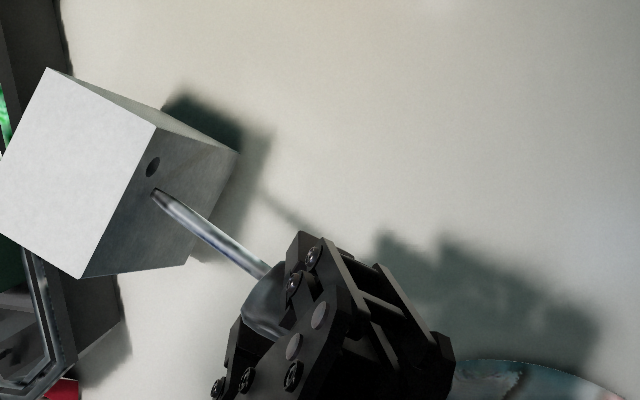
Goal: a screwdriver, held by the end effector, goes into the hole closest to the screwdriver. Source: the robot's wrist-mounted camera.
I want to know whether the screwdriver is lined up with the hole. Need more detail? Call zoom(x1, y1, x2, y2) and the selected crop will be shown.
zoom(140, 140, 270, 270)
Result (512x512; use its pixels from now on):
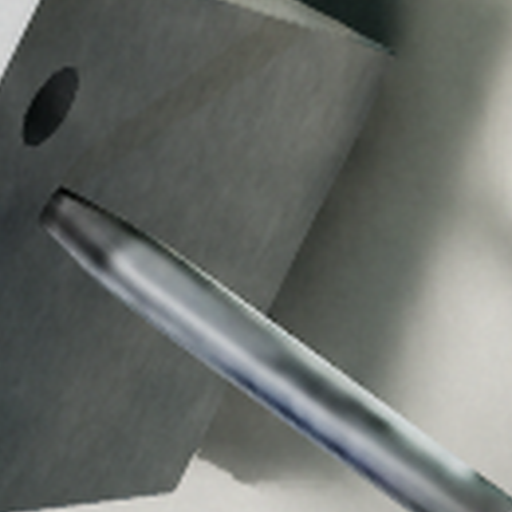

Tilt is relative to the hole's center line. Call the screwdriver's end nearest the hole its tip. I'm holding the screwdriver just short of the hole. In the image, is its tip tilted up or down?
Up

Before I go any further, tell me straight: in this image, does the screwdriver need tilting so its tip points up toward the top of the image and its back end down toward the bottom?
No

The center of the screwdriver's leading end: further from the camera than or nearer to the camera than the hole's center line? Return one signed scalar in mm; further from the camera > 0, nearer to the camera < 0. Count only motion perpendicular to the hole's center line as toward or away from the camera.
6.1

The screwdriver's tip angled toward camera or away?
toward

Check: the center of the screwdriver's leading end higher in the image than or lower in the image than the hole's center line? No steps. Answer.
Lower

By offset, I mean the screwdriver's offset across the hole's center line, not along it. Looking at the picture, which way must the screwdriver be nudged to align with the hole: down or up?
Up
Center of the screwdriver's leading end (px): (49, 204)
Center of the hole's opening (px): (50, 106)
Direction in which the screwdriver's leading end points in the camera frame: [-0.79, -0.60, 0.09]
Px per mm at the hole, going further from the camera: 5.8
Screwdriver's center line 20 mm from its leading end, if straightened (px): (281, 334)
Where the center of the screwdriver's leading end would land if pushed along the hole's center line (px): (37, 197)
